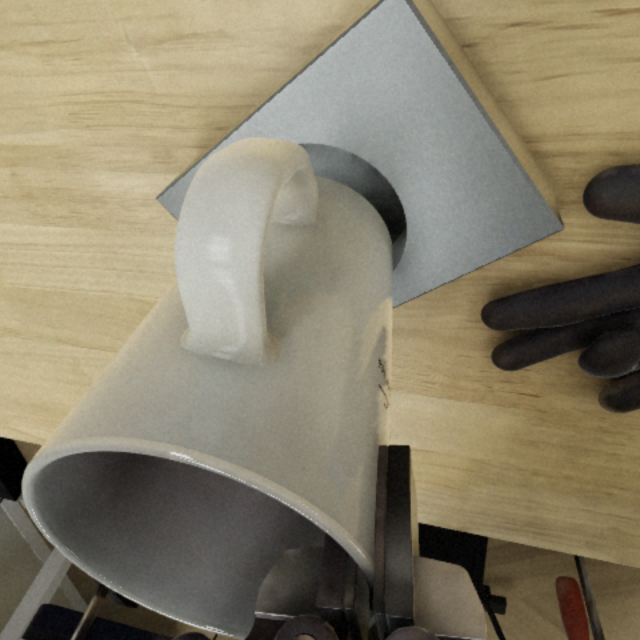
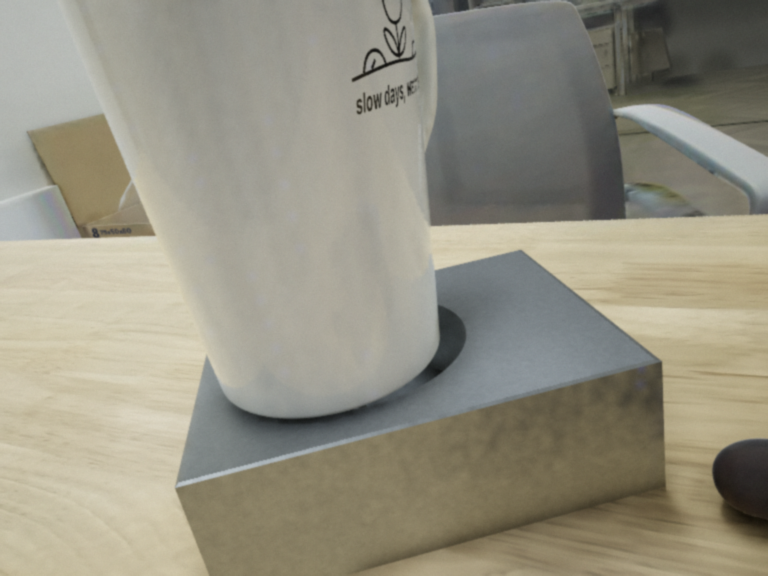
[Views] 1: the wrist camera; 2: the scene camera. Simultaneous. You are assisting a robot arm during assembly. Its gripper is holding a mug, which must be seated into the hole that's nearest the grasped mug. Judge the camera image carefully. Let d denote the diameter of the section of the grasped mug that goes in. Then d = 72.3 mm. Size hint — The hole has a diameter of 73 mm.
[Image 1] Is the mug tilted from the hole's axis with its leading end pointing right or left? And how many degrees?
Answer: 1.7° left

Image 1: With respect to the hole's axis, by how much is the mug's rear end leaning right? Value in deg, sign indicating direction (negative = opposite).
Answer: 1.7

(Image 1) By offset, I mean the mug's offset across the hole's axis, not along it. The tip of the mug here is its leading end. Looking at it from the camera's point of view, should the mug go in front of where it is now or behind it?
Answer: front

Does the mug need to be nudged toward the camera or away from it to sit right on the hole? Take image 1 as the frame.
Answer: Toward it

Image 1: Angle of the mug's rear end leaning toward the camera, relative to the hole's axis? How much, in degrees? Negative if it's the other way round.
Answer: -0.5
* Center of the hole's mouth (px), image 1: [315, 229]
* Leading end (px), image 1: [309, 247]
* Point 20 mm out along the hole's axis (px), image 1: [303, 256]
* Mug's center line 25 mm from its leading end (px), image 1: [295, 284]
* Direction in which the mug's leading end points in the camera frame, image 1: [0.24, -0.59, 0.77]
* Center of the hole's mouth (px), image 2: [352, 347]
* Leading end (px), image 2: [331, 355]
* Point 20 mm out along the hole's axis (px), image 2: [339, 291]
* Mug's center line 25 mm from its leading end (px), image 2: [313, 283]
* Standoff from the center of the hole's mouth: 1.4 mm
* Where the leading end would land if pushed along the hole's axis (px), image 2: [332, 359]
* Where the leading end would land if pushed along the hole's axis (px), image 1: [309, 246]

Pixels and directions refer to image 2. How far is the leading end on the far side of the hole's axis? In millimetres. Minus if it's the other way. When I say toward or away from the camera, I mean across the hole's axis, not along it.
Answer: -4.9

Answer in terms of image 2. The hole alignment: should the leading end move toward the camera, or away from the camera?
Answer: Away

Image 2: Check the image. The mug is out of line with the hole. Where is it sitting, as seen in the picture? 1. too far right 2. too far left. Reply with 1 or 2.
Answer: 2

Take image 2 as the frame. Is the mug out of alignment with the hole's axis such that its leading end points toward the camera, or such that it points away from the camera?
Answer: Away
